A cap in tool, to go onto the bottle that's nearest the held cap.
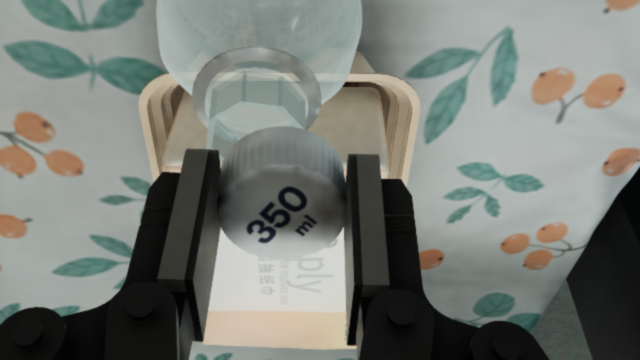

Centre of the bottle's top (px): (255, 139)
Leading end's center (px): (282, 176)
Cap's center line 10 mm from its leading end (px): (282, 203)
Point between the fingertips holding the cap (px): (282, 199)
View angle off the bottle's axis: 44°
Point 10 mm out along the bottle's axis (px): (254, 170)
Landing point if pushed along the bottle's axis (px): (282, 160)
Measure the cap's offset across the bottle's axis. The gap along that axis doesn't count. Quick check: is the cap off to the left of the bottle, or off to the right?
It's off to the right.
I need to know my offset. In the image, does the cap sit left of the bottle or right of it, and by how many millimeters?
Right of it, 6.6 mm
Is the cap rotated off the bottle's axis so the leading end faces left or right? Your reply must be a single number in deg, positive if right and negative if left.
0
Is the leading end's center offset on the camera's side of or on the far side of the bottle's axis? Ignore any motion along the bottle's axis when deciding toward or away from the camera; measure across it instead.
Far side
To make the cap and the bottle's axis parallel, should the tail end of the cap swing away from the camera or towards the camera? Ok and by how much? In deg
Away, 7°
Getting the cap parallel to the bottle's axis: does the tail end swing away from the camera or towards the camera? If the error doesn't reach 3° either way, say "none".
Away
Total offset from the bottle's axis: 9.4 mm
